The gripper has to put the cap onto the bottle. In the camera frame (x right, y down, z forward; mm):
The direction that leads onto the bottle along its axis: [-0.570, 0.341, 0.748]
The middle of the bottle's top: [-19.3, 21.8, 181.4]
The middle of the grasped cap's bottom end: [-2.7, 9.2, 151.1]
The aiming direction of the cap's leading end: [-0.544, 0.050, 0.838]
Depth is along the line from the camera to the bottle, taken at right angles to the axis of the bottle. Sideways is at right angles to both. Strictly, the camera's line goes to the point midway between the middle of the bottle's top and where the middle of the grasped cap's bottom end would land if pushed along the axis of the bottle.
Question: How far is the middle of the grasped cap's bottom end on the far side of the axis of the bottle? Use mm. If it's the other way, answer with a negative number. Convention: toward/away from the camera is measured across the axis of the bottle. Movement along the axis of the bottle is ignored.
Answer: -5
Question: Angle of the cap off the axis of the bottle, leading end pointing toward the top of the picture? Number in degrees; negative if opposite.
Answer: 14
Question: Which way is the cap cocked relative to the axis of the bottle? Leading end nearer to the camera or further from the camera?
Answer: Further
